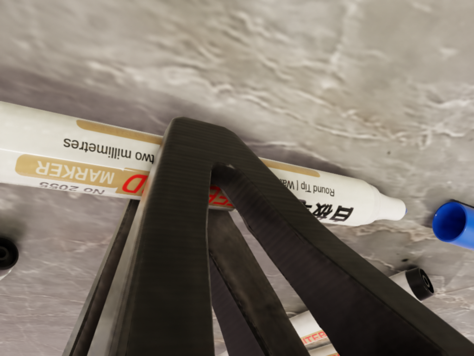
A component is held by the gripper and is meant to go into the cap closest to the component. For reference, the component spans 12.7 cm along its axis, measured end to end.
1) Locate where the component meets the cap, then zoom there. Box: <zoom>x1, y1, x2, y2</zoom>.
<zoom>264, 110, 474, 320</zoom>
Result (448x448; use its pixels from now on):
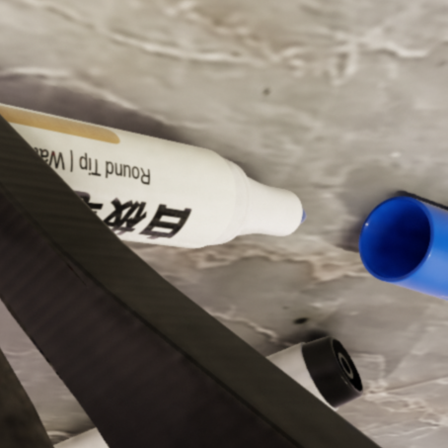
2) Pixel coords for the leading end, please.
(303, 216)
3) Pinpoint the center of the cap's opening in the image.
(394, 238)
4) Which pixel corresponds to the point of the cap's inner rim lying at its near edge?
(426, 248)
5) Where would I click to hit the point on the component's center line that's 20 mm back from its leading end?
(213, 201)
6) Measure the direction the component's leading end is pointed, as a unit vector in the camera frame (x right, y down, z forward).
[0.83, 0.15, 0.53]
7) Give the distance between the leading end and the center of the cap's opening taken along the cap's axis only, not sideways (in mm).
20.3
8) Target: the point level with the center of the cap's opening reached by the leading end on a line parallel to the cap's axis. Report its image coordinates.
(399, 248)
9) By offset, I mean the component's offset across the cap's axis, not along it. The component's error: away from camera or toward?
Toward the camera.
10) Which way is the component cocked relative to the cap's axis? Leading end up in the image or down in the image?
up
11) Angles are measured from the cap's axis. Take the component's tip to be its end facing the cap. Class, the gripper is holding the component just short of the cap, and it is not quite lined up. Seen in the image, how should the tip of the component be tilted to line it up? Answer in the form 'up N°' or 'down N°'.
down 5.3°
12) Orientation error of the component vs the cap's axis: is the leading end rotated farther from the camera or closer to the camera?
farther
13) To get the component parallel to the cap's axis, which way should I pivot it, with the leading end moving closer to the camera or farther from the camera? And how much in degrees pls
12.4° closer
